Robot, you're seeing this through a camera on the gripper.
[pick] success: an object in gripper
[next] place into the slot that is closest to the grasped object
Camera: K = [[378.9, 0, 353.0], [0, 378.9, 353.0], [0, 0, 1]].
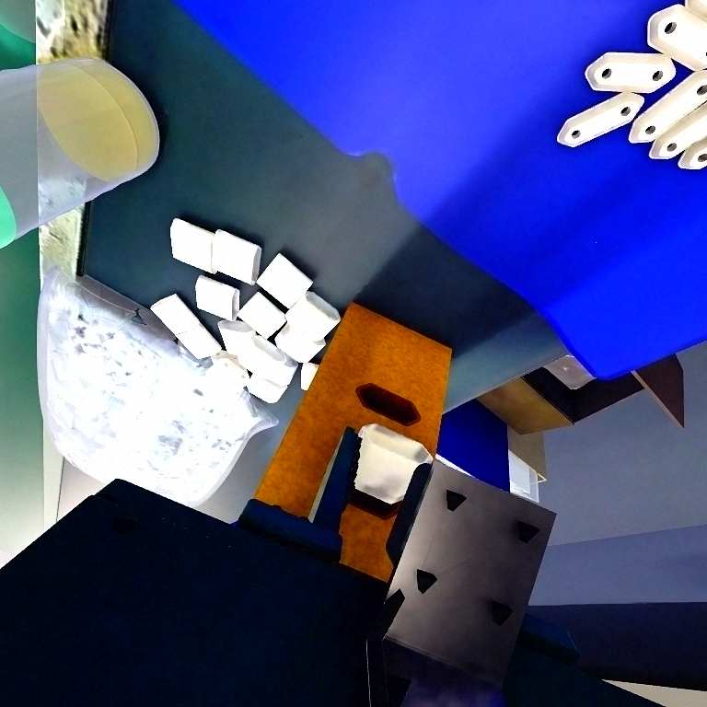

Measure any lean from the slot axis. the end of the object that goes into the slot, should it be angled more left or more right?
right
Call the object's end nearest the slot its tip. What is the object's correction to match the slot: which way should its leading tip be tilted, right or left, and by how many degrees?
Right, 4 degrees
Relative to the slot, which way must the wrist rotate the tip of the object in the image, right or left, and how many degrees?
Right, 4 degrees
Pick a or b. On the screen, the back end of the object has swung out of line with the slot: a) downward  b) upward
b
